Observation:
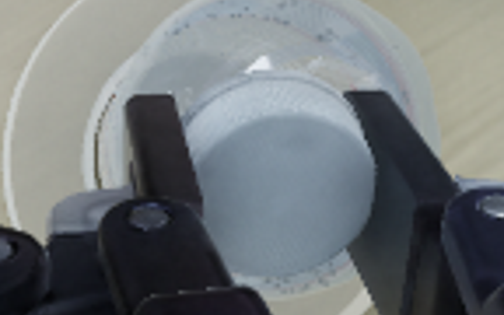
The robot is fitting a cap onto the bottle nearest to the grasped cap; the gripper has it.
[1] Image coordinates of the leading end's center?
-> (263, 158)
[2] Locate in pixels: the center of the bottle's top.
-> (325, 131)
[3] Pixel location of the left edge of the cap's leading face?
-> (165, 160)
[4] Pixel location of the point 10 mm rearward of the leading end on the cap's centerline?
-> (276, 192)
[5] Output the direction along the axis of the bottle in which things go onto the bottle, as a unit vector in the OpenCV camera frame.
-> [0.02, -0.06, 1.00]
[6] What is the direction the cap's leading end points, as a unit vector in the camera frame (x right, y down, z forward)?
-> [-0.02, -0.53, 0.85]
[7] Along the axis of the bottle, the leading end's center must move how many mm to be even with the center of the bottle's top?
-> Can't tell exactly from nearly end-on: about 10 to 29 mm. A look from the side would help.
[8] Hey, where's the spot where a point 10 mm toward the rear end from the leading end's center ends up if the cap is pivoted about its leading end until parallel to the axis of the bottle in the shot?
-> (276, 157)
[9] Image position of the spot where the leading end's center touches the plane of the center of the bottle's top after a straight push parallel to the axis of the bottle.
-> (249, 159)
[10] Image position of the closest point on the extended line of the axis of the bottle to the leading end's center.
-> (346, 128)
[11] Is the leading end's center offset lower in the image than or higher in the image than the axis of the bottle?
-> lower
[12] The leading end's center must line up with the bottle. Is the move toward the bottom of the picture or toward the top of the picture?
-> up
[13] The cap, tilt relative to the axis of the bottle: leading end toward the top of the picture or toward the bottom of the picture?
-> up
